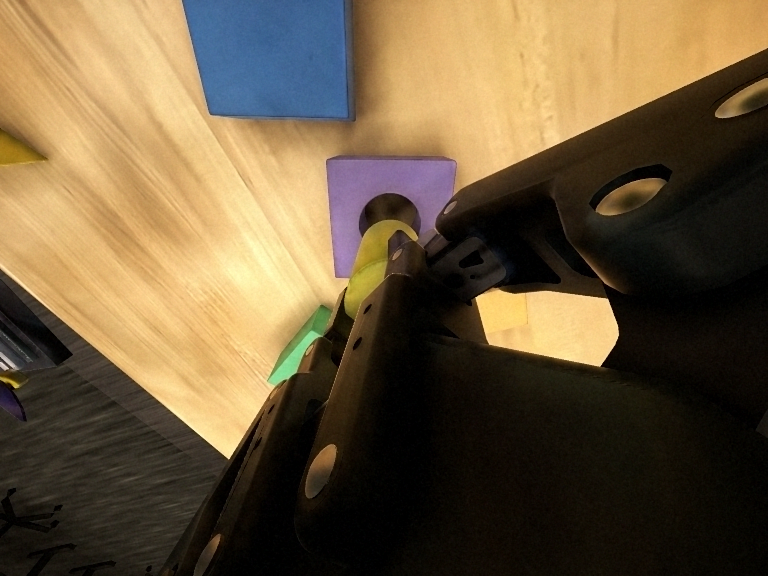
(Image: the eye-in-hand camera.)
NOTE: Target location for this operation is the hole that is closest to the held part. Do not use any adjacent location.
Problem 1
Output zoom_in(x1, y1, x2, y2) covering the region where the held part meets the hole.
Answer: zoom_in(290, 160, 450, 320)
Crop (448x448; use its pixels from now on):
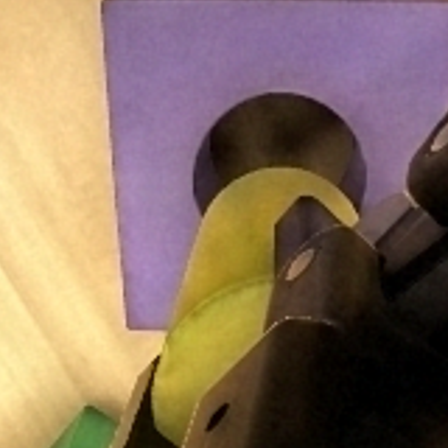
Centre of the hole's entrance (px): [279, 183]
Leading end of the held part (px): [280, 251]
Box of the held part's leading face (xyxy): [197, 166, 364, 328]
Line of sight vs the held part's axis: 16.9°
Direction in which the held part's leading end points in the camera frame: [0.02, -0.42, 0.91]
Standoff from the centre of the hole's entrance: 5.6 mm
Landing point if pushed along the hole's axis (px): [280, 242]
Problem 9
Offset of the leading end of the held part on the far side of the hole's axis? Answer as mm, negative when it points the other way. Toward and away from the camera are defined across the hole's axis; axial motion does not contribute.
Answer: +14.1
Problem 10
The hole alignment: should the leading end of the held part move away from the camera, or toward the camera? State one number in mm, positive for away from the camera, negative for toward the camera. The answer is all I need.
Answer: -14.1
